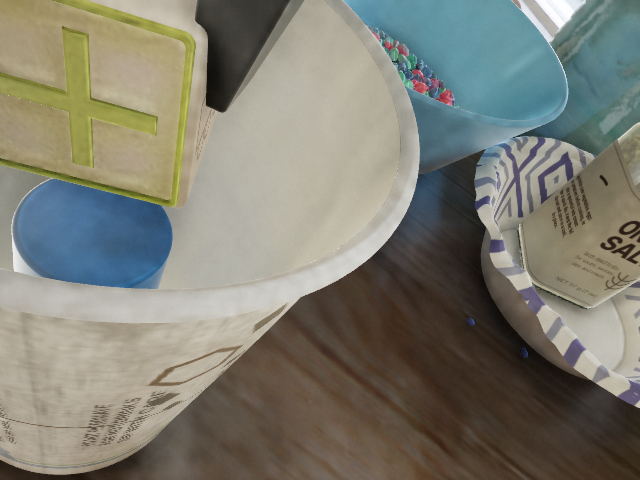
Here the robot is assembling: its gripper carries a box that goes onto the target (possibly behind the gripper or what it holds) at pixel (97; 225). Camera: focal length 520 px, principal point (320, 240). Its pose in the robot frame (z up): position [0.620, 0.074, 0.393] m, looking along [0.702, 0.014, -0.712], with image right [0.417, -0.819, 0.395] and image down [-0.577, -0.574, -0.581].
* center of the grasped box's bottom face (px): (117, 128)
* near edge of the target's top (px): (87, 290)
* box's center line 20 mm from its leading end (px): (120, 16)
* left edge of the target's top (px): (11, 213)
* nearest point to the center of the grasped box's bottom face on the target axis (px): (110, 134)
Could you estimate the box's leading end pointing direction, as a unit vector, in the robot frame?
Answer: [0.03, -0.10, -0.99]
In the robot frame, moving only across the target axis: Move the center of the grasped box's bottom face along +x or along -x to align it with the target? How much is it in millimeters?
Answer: -x, 2 mm
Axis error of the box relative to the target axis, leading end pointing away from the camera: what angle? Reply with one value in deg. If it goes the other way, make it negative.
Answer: -2
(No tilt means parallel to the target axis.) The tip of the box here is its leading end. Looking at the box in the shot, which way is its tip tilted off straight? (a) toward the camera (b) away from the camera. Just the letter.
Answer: a
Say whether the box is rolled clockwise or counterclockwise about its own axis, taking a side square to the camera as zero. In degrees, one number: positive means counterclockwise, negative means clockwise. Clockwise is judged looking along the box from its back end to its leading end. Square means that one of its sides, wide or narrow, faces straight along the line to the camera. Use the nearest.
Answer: -17
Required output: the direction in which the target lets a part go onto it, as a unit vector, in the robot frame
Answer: [0.00, 0.00, -1.00]
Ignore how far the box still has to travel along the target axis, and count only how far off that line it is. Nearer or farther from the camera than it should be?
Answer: farther
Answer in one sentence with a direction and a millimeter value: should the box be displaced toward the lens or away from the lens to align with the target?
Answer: It should be displaced 2 mm toward the lens.
